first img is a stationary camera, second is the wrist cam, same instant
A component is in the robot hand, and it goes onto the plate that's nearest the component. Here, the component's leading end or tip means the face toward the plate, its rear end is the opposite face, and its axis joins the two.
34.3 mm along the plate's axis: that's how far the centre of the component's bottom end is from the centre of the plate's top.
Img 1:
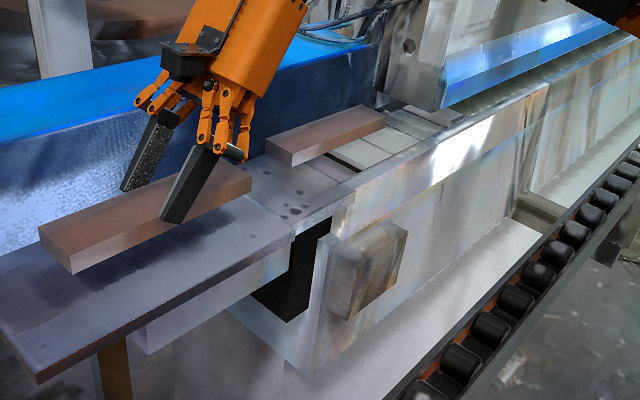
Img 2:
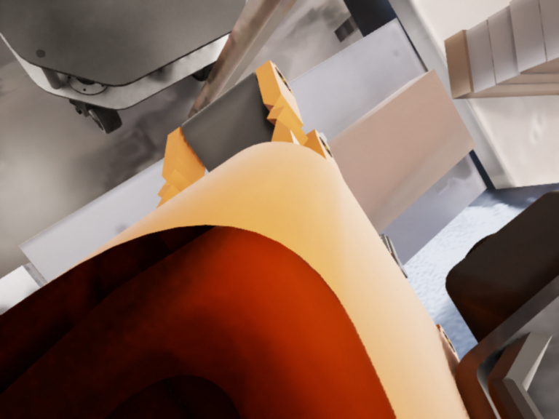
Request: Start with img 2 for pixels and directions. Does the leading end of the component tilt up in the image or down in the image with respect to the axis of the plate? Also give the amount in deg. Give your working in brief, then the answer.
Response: Leading end at [314, 211]
10 mm back along its center line: [323, 210]
If it were straight, that would be at [324, 210]
The difference has a component of 0.1 px down in the image
At about 2.24 px/mm, that's 0.1 / 2.24 = 0.0 mm
Its rear end leans asin(0.0 / 10) = 0° that way
So: 0°

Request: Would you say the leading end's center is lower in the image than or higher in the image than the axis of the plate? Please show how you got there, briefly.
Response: Leading end at [314, 211], plate at [308, 210]
Gap along the axis ≈ 34.3 mm
Pushed straight on, it lands at [286, 213]
Its miss has a component of 1.7 px down in the image
Scale that way ≈ 1.78 px/mm
Offset = 1.7 / 1.78 = 1.0 mm
So: lower

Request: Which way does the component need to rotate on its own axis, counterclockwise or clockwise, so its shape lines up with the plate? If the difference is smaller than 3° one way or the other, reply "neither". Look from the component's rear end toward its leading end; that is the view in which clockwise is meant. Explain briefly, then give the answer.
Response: Across its leading end, its midline runs from [287, 171] to [339, 249]
Matched to the plate, that would run from [288, 171] to [338, 250]
So it's rolled about 1° counterclockwise
So: neither

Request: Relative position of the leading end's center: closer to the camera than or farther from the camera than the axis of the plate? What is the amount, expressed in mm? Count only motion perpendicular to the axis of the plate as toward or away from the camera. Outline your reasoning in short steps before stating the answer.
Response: Img 2: leading end at [314, 211], plate at [308, 210]
Img 1: leading end at [156, 215], plate at [142, 249]
Let g be the gap along the axis, d the offset away from img 2's camera, and s the offset downward in img 2
s ≈ 0.9 mm
In img 2 it looks 2.7 mm out along the axis: 0.43 g + 0.9 d = 2.7
In img 1 it looks 27.4 mm out along the axis: 0.78 g - 0.01 d + 0.62 s = 27.4
Solving: g = 34.2 mm, d = -13.4 mm
So: closer, 13.4 mm
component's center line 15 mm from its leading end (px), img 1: [156, 200]
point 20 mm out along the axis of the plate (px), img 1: [141, 231]
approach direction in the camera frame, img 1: [-0.11, 0.83, 0.55]
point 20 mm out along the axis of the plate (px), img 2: [324, 208]
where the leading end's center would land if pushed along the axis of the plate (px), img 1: [159, 247]

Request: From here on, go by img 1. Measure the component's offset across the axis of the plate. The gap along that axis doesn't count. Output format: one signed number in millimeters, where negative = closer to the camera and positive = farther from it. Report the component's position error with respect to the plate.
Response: 1.3
